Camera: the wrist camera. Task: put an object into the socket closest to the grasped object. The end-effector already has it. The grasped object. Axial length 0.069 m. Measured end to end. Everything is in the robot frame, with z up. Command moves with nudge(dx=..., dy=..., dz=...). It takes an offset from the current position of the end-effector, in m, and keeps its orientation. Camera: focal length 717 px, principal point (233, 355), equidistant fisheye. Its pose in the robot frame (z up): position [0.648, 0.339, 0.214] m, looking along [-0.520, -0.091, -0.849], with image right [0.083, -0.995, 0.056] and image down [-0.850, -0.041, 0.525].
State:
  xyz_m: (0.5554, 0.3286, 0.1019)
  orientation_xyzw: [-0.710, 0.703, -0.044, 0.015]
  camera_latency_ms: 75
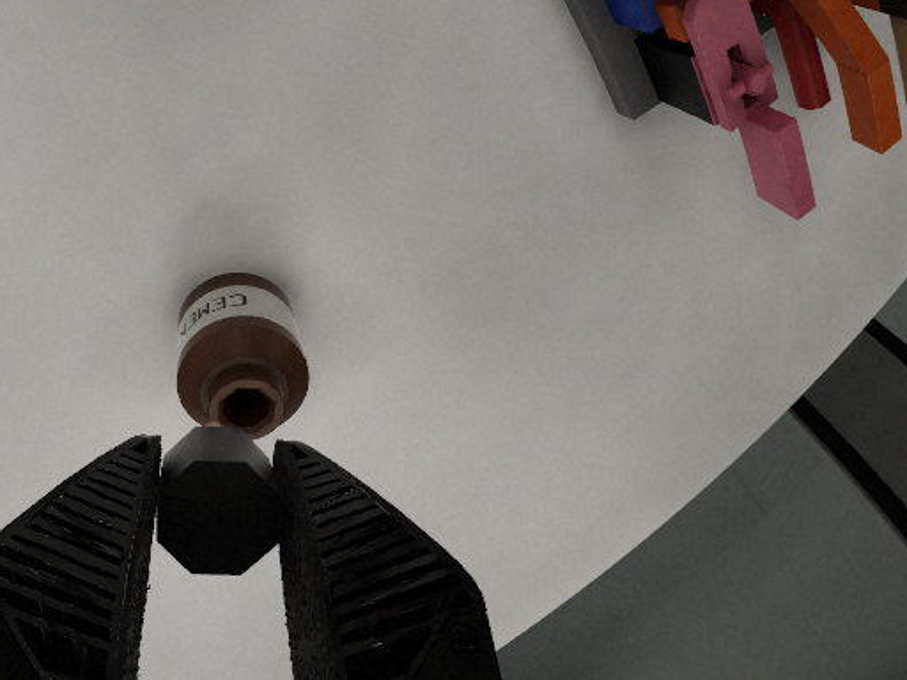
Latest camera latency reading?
75 ms

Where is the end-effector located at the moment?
(0.5554, 0.3286, 0.1019)

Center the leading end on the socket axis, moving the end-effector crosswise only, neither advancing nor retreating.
nudge(dx=-0.0006, dy=-0.0098, dz=0.0000)
